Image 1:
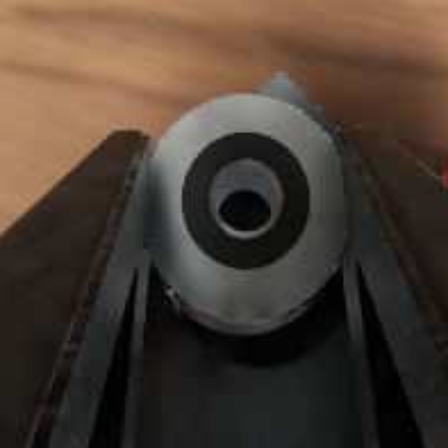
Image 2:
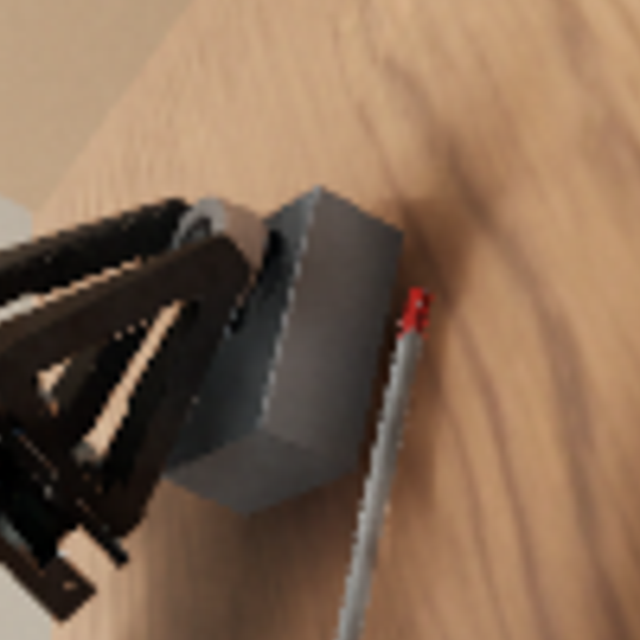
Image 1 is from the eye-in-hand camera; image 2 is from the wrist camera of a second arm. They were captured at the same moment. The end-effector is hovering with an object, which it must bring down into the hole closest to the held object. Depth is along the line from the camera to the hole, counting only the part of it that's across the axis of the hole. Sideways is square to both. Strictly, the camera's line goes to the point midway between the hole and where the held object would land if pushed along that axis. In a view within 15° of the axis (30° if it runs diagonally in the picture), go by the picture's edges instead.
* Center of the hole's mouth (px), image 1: (261, 249)
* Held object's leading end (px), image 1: (244, 220)
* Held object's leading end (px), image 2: (235, 261)
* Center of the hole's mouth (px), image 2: (252, 281)
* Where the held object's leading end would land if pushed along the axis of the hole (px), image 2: (254, 271)
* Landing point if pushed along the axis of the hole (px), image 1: (247, 233)
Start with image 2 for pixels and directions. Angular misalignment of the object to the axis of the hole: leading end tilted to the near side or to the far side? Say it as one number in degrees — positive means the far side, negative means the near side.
+5
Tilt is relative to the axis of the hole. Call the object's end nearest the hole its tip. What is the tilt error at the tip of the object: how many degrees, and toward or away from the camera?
5° away from the camera
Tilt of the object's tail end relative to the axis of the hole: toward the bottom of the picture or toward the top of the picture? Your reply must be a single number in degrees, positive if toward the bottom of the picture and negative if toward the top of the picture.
+6
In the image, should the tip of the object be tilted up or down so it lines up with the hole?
down
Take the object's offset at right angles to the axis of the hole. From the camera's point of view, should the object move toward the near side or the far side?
Toward the near side.
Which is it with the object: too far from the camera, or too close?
Too far from the camera, 2 mm.
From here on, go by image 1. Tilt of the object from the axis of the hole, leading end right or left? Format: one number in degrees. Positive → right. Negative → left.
-4
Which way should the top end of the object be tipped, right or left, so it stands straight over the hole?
It should be tipped left.
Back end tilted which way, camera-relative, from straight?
Toward the camera.
